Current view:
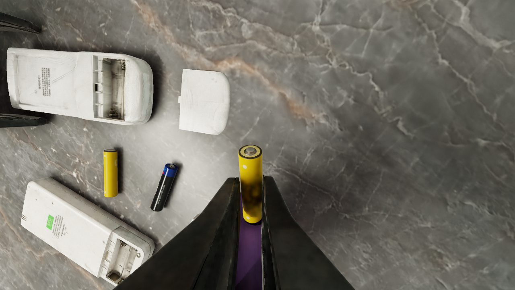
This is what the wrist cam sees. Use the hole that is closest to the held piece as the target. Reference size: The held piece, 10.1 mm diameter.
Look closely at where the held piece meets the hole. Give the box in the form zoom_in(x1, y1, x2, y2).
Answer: zoom_in(210, 160, 310, 260)
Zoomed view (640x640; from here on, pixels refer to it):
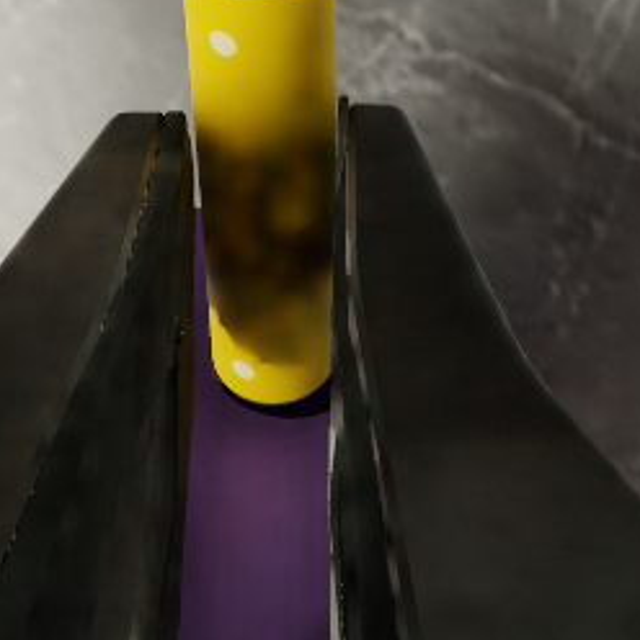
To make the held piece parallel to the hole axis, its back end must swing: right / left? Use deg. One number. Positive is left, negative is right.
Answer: 0
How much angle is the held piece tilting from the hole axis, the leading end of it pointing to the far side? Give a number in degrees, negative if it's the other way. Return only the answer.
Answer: -2
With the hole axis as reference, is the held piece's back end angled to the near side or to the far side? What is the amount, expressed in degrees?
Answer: Far side, 2 degrees
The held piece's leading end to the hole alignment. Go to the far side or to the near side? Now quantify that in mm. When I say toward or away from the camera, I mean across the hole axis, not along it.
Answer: Far side, 3.7 mm
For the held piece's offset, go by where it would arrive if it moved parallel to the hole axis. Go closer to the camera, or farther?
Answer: Farther.
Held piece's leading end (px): (275, 360)
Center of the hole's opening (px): (292, 340)
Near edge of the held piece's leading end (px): (276, 413)
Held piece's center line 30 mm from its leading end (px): (264, 88)
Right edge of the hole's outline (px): (380, 337)
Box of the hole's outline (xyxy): [204, 270, 380, 418]
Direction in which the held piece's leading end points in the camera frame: [0.01, 0.82, 0.57]
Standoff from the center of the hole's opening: 2.4 mm
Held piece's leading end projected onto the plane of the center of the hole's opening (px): (275, 378)
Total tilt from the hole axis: 2 degrees
